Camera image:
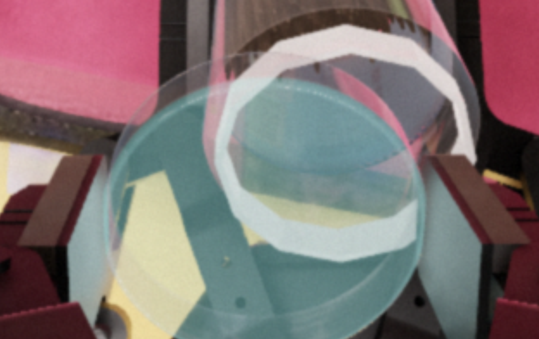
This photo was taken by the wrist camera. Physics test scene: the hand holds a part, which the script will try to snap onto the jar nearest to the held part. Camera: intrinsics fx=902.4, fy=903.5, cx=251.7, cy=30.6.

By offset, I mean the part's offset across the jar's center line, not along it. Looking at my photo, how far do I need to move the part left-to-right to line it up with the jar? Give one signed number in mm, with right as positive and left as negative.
+15.6 mm
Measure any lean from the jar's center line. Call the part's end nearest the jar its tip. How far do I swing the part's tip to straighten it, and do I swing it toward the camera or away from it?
6°, toward the camera
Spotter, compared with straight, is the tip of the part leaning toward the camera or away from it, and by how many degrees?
Away from the camera, 6°
